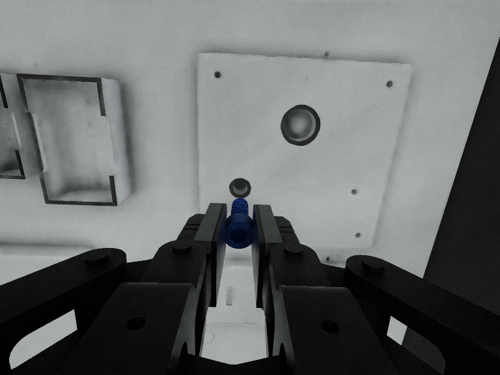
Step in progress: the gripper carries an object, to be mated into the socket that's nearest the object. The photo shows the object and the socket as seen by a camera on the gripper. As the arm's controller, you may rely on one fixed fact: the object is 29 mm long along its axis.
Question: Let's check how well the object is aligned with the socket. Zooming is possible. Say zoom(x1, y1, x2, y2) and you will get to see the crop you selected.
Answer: zoom(190, 140, 290, 240)
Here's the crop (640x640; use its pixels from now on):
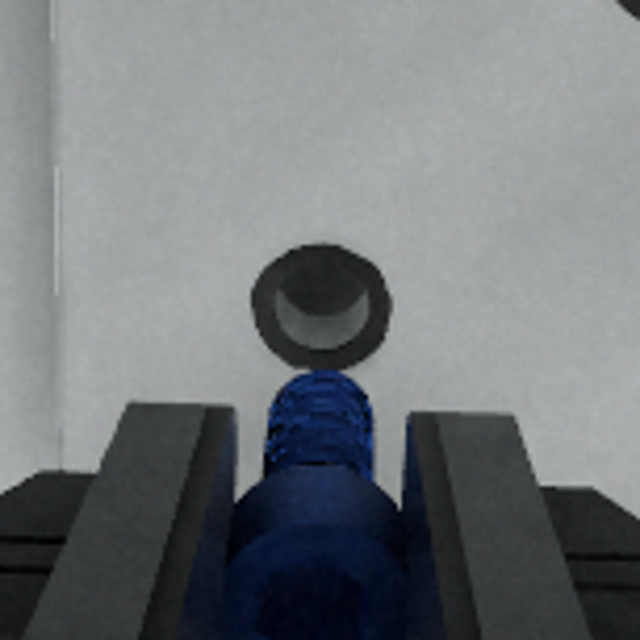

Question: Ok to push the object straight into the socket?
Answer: Yes. It's lined up and straight, so guide it straight in.

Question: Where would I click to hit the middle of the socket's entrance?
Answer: [322, 308]

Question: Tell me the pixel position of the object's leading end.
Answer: [321, 417]

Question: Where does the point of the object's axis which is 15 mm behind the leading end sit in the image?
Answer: [318, 508]

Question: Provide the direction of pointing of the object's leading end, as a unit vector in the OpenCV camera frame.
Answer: [-0.02, -0.36, 0.93]

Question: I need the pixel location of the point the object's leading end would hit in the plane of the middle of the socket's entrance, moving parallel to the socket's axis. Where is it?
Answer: [324, 306]
